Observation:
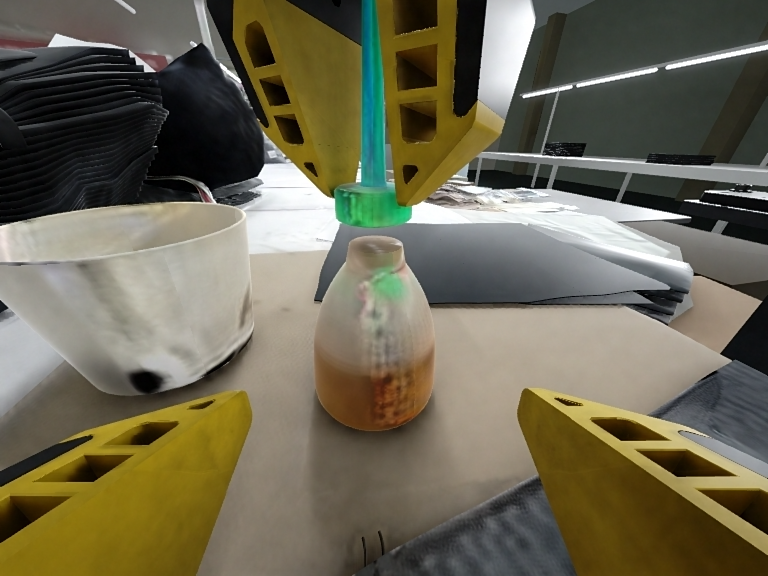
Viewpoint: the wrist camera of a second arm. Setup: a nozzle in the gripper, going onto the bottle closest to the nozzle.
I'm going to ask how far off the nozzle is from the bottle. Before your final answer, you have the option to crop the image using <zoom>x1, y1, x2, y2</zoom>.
<zoom>190, 10, 530, 350</zoom>
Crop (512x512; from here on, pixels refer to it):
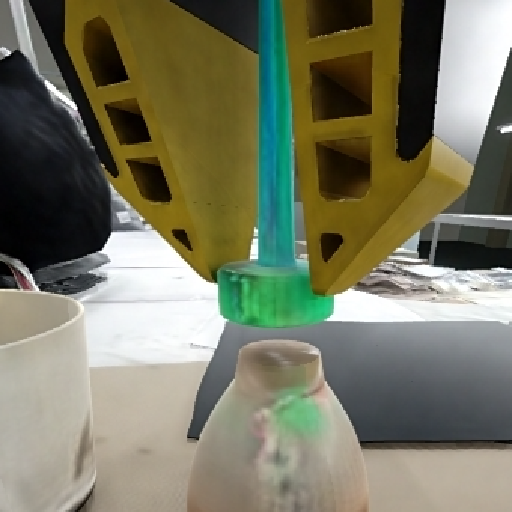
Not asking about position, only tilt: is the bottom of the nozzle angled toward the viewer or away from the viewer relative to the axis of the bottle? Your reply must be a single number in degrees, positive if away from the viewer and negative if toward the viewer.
+1
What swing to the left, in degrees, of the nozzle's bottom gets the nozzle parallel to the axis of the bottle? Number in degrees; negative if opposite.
+1
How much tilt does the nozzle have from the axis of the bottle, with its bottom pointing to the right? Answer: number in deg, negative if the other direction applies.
+1
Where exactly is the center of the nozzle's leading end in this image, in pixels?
(277, 312)
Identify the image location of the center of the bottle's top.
(279, 351)
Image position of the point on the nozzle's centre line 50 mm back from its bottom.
(273, 85)
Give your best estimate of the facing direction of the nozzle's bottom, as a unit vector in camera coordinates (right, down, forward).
[0.00, 0.87, 0.49]
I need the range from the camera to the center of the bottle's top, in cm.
12.2 cm
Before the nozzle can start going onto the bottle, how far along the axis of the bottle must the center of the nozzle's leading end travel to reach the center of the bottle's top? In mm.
12 mm
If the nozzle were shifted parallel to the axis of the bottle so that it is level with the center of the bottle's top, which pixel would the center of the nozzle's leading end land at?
(276, 353)
